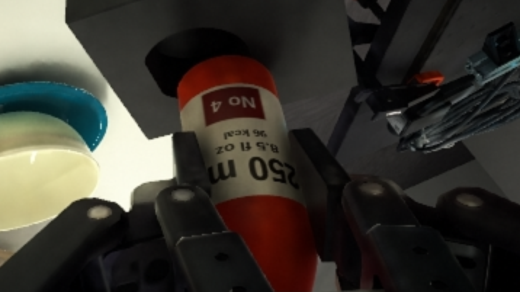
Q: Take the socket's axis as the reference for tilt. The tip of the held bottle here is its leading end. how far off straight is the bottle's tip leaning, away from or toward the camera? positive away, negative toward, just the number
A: +3°

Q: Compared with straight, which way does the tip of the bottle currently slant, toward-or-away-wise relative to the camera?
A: Away from the camera

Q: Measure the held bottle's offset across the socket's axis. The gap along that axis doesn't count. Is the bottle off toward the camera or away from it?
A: away

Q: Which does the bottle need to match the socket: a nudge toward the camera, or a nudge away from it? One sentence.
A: It needs a nudge toward the camera.

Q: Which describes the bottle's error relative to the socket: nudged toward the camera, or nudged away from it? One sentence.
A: It's nudged away from the camera.

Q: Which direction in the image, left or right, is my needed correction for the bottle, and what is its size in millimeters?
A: Left, 7.7 mm

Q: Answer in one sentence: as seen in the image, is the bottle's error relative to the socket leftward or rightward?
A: Its error is rightward.
